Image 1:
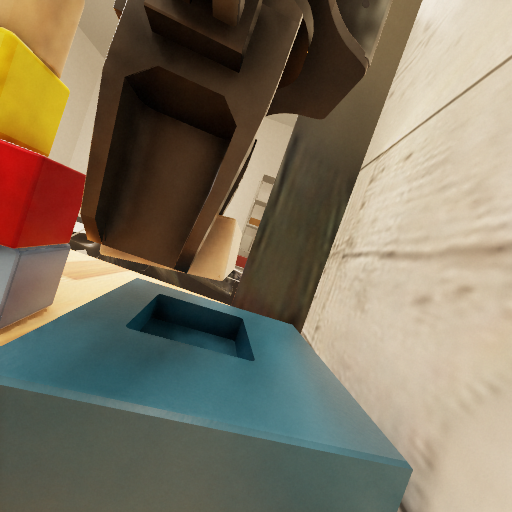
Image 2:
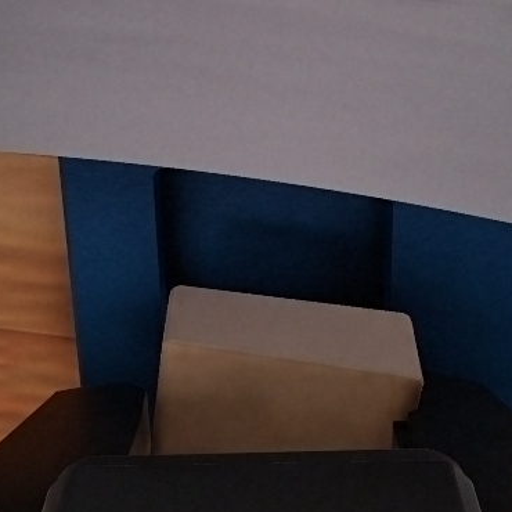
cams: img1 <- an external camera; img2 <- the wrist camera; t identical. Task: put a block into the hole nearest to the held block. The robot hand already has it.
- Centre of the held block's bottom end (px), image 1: [180, 263]
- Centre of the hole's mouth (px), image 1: [198, 321]
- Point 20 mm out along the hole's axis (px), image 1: [220, 258]
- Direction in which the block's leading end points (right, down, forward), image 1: [-0.22, 0.98, 0.03]
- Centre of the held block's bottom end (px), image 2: [274, 395]
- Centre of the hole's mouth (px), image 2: [274, 276]
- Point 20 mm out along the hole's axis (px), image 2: [277, 339]
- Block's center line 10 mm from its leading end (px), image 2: [275, 442]
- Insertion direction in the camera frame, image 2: [0.03, -0.42, 0.91]
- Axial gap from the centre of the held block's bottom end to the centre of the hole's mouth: 14.7 mm
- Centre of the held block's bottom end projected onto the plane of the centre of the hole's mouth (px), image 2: [273, 346]
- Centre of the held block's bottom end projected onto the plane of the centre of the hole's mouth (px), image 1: [164, 311]
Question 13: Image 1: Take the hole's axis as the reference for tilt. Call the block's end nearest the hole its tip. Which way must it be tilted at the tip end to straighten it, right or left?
left
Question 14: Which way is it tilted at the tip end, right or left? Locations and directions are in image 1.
right
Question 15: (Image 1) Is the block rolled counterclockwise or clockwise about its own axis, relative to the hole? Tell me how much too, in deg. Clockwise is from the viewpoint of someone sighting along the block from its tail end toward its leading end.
9 degrees clockwise
